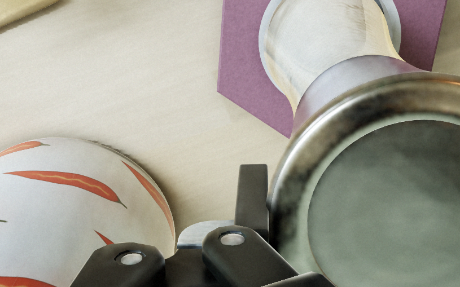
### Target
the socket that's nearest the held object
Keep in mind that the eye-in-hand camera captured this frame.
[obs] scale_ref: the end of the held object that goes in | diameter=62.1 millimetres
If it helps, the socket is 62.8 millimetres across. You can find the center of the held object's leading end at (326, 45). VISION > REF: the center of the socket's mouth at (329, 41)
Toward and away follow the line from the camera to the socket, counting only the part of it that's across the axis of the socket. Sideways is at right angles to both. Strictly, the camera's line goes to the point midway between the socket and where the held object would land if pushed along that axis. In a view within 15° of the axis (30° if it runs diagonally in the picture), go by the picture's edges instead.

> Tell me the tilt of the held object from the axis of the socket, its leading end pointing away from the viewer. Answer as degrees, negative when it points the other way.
+3

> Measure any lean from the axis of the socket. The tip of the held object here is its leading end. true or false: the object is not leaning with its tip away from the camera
false

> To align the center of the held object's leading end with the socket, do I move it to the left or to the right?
right

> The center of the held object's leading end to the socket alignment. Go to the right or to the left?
right

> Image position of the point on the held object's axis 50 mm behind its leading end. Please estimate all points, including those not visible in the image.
(338, 69)

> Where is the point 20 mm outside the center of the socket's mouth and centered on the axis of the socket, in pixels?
(334, 51)

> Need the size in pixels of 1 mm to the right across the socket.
2.0

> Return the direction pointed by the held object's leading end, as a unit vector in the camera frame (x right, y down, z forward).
[0.00, -0.40, 0.92]

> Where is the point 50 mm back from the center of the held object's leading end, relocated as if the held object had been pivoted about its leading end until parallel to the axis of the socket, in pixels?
(339, 76)

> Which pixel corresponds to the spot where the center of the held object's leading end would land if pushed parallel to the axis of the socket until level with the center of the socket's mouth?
(325, 43)

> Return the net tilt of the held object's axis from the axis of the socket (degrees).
3°
